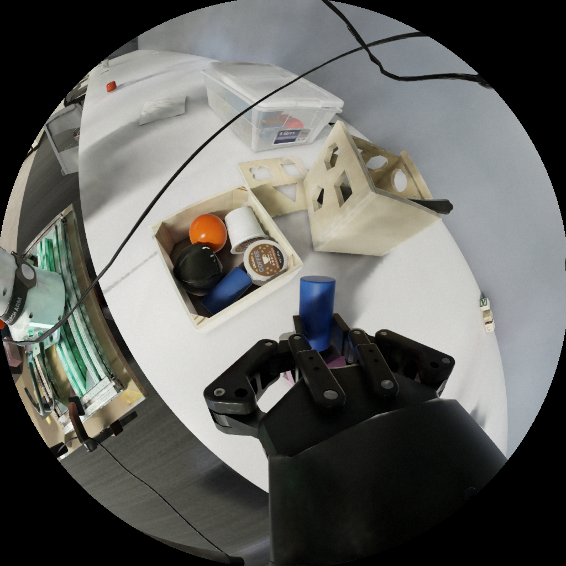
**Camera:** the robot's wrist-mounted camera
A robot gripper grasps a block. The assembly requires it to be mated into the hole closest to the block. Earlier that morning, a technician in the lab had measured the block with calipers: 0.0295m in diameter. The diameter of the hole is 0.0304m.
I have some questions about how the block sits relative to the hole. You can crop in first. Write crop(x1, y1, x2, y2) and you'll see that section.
crop(250, 250, 370, 370)
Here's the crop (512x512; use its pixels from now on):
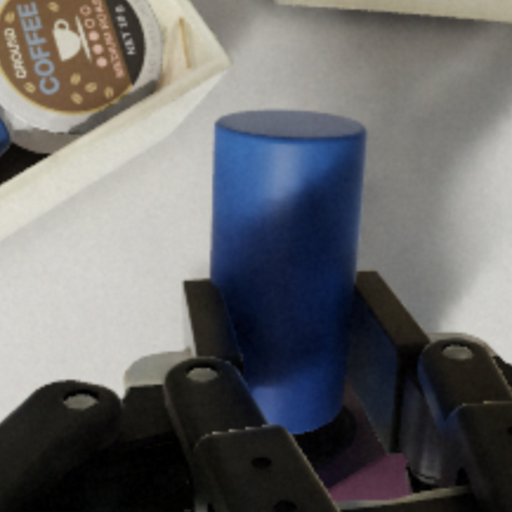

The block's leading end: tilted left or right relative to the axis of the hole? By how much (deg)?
Left, 15 degrees

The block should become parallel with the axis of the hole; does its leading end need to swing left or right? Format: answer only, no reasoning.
Right

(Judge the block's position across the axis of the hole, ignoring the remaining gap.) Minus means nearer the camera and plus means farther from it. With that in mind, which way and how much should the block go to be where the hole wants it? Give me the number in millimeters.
-1.9 mm

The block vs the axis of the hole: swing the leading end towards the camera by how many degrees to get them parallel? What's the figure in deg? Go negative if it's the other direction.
1
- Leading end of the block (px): (273, 400)
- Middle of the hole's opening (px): (280, 437)
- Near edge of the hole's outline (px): (289, 475)
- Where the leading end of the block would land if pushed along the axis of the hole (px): (280, 432)
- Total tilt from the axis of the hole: 15 degrees
